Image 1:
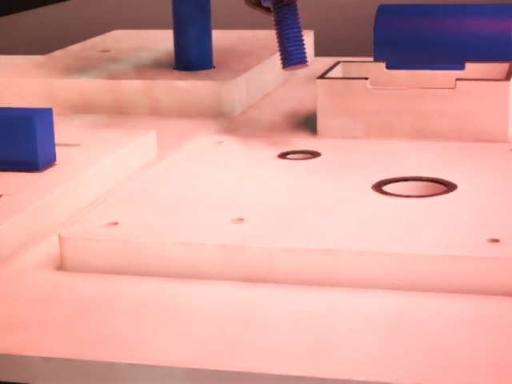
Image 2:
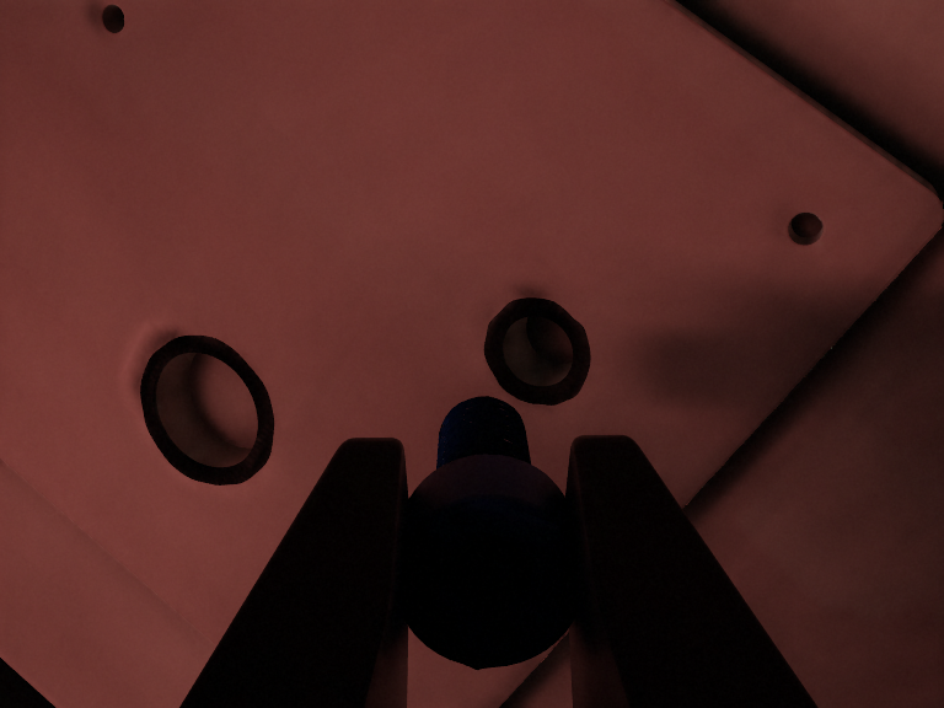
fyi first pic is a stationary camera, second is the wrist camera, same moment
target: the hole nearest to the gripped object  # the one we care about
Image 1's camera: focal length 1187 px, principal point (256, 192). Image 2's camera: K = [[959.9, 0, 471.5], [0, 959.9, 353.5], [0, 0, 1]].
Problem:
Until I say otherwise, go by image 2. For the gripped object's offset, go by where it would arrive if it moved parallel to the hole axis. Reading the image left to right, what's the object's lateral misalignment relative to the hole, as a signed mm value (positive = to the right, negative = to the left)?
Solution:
+2.5 mm
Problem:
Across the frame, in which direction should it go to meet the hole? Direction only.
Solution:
left
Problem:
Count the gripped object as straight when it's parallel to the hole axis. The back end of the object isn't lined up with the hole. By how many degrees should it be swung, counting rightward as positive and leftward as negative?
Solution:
-21°
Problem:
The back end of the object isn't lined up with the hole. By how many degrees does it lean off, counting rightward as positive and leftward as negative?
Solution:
+21°
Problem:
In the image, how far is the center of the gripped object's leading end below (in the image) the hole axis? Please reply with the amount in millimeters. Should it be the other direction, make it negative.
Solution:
0.4
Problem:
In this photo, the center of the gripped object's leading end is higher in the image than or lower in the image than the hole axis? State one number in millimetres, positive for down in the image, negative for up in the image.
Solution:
0.4
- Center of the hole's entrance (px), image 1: (299, 154)
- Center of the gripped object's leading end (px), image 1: (295, 67)
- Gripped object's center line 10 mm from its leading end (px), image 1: (289, 34)
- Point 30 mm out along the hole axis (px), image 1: (297, 53)
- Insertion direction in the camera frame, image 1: [0.03, 0.97, 0.26]
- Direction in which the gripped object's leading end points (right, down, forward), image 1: [0.17, 0.98, -0.08]
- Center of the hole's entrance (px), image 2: (536, 352)
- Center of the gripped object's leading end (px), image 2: (482, 435)
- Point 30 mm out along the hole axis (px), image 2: (439, 446)
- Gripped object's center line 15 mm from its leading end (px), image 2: (485, 503)
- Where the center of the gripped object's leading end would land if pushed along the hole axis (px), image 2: (556, 357)
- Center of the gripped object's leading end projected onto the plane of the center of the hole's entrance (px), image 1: (297, 153)
